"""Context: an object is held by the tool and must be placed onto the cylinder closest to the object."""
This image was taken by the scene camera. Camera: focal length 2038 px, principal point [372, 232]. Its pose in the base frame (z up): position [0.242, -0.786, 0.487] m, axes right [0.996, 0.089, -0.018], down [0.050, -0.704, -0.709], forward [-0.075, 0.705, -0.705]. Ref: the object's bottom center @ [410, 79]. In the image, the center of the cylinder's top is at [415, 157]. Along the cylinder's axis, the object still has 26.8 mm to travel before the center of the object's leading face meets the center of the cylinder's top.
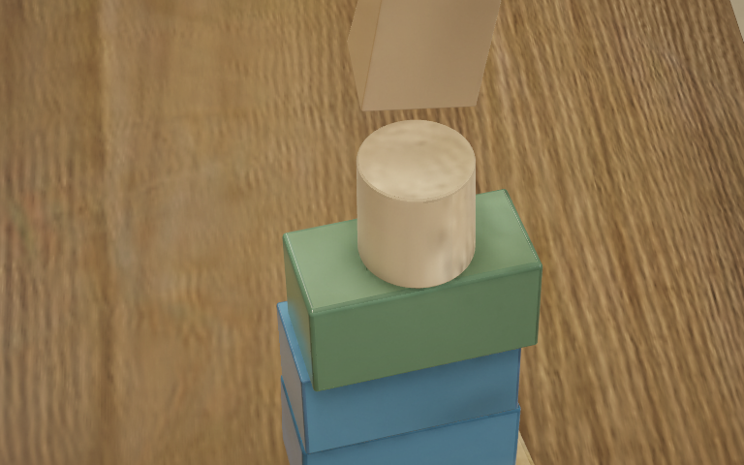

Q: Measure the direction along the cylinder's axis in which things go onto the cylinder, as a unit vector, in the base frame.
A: [0.00, 0.00, -1.00]
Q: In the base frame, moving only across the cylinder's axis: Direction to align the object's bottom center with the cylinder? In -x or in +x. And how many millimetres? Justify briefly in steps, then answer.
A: Move right ≈ 1.0 mm, along [1.00, 0.08, 0.00]
Move away from the camera ≈ 1.8 mm, along [-0.08, 1.00, 0.00]
x: 1.0 × 1.0 + 1.8 × -0.08 = 0.9 mm
Answer: +x, 0.9 mm
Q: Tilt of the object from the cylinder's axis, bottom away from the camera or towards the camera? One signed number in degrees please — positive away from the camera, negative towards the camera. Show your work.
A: Bottom at [410, 79]
20 mm back along its center line: [426, 21]
If it were straight, that would be at [410, 11]
The difference has a component of 7.9 px towards the camera
At about 2.79 px/mm, that's 7.9 / 2.79 = 2.8 mm
Its rear end leans asin(2.8 / 20) = 8° that way, so its bottom points away from the camera
Answer: 8
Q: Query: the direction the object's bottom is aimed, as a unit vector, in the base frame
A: [-0.18, 0.13, -0.97]
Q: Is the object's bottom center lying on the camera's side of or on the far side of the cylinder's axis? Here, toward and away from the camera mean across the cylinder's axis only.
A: Camera's side
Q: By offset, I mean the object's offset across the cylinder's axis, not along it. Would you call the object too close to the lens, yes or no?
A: Yes
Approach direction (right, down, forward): [0.02, 0.71, 0.71]
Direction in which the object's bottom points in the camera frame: [-0.16, 0.59, 0.79]
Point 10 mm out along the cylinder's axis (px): [415, 127]
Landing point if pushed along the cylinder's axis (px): [411, 163]
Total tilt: 13°
